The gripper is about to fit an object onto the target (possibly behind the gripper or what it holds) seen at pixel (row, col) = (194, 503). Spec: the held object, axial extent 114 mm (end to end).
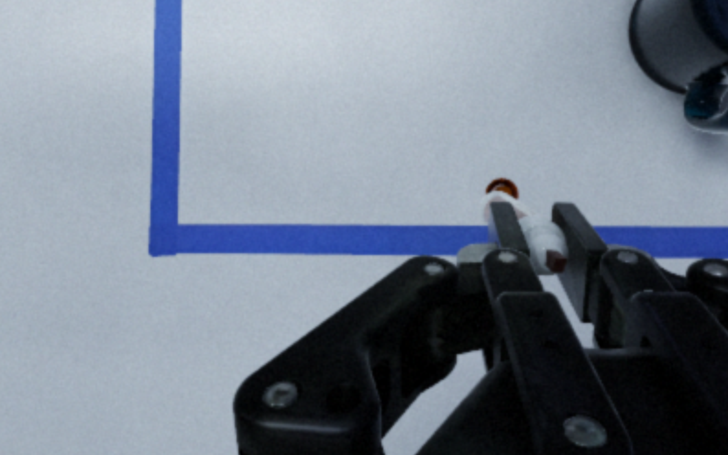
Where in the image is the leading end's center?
[497, 208]
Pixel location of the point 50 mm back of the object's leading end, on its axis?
[515, 226]
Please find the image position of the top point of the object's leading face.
[497, 190]
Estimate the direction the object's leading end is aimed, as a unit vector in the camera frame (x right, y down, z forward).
[0.02, -0.03, 1.00]
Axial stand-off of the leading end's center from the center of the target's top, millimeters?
Can't tell exactly from nearly end-on: roughly 8 to 36 mm. A look from the side would help.
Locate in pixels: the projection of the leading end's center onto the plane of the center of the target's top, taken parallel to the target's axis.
[492, 205]
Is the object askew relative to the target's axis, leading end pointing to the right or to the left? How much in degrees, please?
Left, 3°
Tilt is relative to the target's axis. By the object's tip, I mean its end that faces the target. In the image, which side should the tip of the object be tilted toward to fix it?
Right
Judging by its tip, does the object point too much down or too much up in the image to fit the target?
up
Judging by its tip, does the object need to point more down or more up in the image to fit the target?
down
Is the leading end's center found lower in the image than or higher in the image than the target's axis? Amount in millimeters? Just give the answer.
Lower, 5.5 mm
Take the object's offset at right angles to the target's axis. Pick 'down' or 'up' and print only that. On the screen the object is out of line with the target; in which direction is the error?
down
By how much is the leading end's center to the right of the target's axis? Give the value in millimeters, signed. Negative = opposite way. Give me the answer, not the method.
-6.0
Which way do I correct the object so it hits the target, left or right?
right
